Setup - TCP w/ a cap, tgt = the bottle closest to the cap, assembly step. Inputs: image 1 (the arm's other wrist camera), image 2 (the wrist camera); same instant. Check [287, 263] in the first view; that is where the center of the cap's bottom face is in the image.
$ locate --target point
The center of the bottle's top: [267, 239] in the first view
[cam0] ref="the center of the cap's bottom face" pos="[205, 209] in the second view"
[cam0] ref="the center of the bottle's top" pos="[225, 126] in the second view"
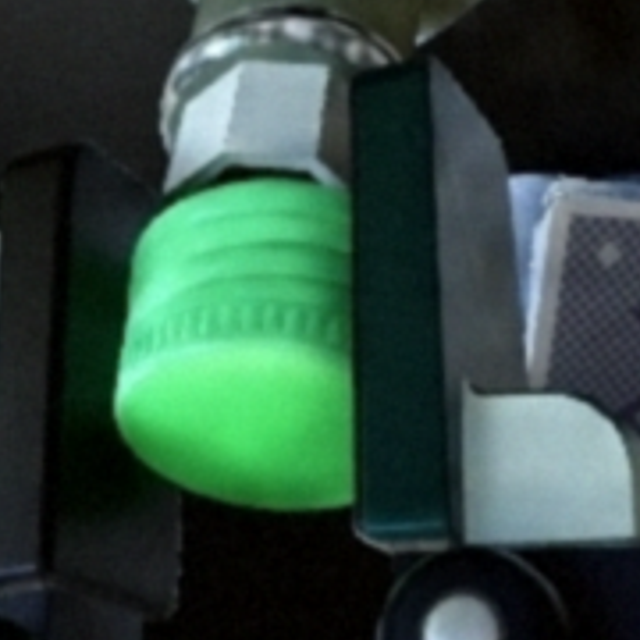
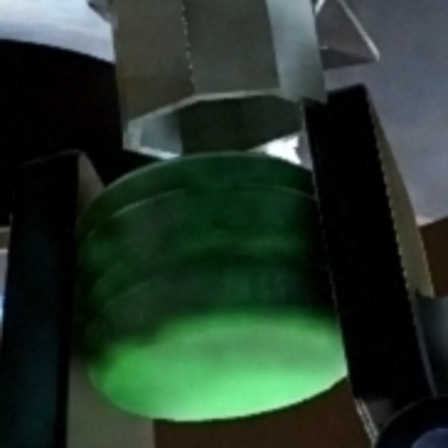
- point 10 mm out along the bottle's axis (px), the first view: [254, 315]
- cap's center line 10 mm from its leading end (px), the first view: [278, 362]
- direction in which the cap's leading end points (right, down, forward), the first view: [0.12, -0.76, 0.64]
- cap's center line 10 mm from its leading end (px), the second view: [218, 303]
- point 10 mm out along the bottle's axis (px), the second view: [239, 225]
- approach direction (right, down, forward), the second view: [-0.13, -0.93, 0.35]
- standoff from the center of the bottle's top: 7.1 mm
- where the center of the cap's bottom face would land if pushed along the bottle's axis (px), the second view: [196, 140]
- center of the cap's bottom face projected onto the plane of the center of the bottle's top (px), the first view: [295, 210]
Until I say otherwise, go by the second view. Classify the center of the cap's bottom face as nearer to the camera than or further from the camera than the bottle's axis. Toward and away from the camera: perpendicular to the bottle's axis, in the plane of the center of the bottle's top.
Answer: further
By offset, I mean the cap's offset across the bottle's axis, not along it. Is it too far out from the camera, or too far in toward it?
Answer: Too far out from the camera, 3.2 mm.
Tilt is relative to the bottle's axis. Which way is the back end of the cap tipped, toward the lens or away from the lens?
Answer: Toward the lens
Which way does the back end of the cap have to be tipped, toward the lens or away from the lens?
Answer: Away from the lens
